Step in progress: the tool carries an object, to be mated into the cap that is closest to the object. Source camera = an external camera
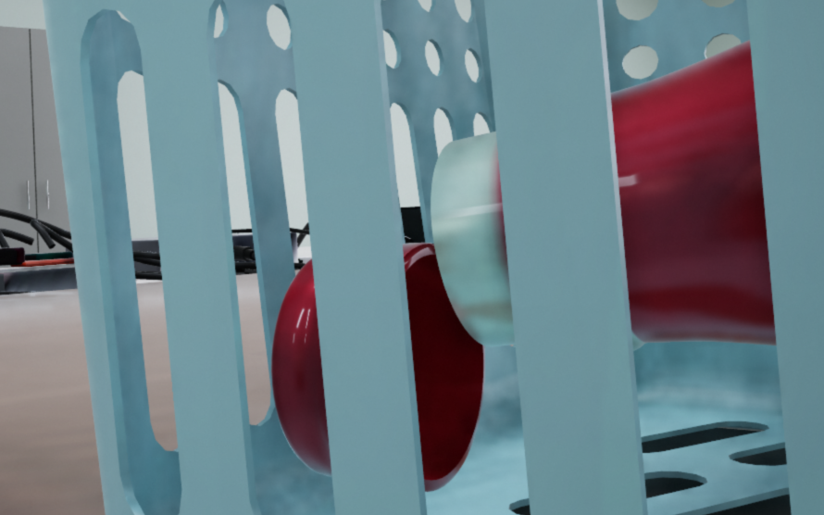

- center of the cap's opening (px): (436, 365)
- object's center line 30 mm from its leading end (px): (706, 204)
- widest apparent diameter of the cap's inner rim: 224 px
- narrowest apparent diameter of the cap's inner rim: 101 px
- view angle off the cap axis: 63°
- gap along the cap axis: 3.1 mm
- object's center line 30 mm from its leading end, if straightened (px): (708, 235)
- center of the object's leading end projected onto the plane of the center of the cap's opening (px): (457, 242)
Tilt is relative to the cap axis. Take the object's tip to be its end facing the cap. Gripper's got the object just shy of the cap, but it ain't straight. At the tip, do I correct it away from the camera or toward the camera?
Away
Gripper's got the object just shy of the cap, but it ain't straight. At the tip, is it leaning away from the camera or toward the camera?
Toward
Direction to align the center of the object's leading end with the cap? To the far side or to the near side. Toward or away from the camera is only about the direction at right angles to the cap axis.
near side
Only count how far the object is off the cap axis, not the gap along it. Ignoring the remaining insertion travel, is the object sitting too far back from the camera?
Yes.
